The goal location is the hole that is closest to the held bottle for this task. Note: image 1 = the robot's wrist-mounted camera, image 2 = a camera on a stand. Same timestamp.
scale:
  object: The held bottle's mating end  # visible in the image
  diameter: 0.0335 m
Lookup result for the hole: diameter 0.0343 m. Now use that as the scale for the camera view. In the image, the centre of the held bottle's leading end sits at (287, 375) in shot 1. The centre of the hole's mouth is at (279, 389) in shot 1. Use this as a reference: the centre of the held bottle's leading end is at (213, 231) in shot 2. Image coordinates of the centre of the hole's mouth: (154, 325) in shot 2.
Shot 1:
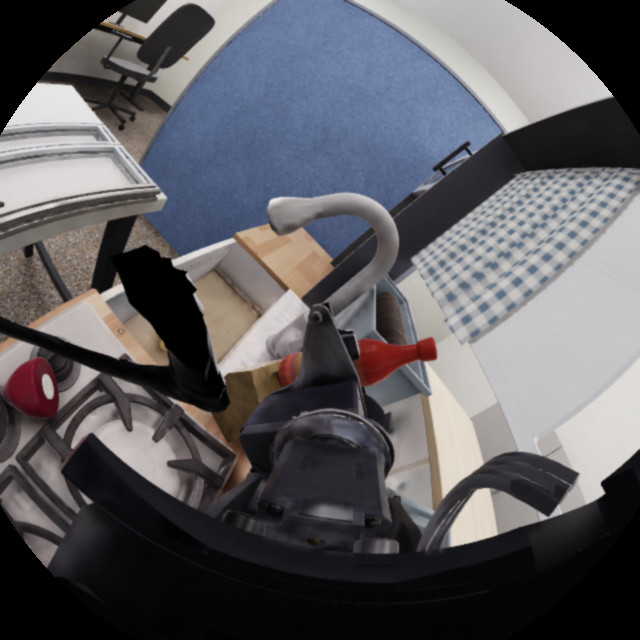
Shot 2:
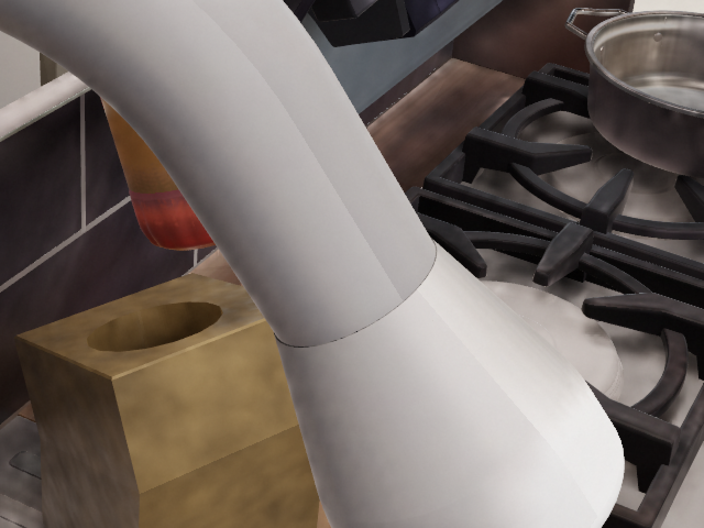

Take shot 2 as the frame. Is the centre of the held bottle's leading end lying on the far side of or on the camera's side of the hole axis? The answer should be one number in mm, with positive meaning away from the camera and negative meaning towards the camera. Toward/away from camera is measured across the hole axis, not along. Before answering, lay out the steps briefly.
Shot 2: leading end at (213, 231), hole at (154, 325)
Shot 1: leading end at (287, 375), hole at (279, 389)
Let g be the gap along the axis, d the offset away from shot 2's camera, and s the offset to the right in shot 2
s ≈ 19.2 mm
In shot 2 it looks 19.0 mm out along the axis: 0.96 g + 0.28 d - 0.01 s = 19.0
In shot 1 it looks -10.8 mm across the axis (down is positive): 0.98 d - 0.2 s = -10.8
Solving: g = 22.1 mm, d = -7.1 mm
Answer: -7.1

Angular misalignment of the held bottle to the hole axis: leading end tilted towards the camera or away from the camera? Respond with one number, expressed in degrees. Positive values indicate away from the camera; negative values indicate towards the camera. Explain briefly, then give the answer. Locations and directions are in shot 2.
Leading end at (213, 231)
10 mm back along its center line: (202, 193)
If it were straight, that would be at (205, 191)
The difference has a component of 0.4 px towards the camera
At about 0.86 px/mm, that's 0.4 / 0.86 = 0.5 mm
Its tail end leans asin(0.5 / 10) = 3° that way, so its leading end points away from the camera
Answer: 3

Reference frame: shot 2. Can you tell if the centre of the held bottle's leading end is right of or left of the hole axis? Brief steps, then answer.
Leading end at (213, 231), hole at (154, 325)
Gap along the axis ≈ 22.1 mm
Pushed straight in, it lands at (232, 316)
Its miss has a component of 77.8 px right
Scale that way ≈ 4.05 px/mm
Offset = 77.8 / 4.05 = 19.2 mm
Answer: Right
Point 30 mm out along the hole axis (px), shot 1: (308, 387)
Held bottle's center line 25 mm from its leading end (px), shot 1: (315, 371)
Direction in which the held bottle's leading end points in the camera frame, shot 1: [-0.90, 0.22, 0.36]
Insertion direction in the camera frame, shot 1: [-0.87, 0.21, 0.44]
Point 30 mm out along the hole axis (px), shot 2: (128, 211)
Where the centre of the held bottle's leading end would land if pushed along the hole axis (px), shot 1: (266, 377)

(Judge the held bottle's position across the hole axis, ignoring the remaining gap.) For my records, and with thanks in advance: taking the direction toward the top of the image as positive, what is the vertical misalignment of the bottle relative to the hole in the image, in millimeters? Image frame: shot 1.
+11.3 mm

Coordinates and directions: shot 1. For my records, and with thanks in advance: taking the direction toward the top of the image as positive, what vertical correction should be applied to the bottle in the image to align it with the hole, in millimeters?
-11.3 mm
